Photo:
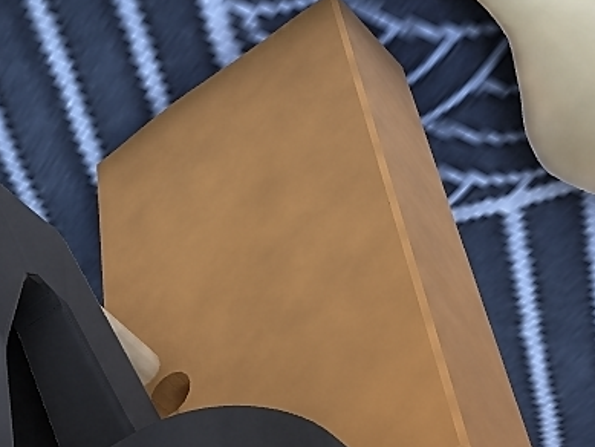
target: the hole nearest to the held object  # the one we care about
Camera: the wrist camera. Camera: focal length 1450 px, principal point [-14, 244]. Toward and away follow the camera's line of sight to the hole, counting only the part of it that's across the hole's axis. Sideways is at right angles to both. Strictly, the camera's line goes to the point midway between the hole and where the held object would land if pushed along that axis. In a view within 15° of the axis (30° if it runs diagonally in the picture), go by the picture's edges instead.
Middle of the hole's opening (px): [169, 394]
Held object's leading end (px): [147, 373]
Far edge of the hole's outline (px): [157, 384]
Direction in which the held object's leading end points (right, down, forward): [0.69, 0.59, 0.42]
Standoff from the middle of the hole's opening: 4.0 mm
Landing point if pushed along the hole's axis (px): [170, 391]
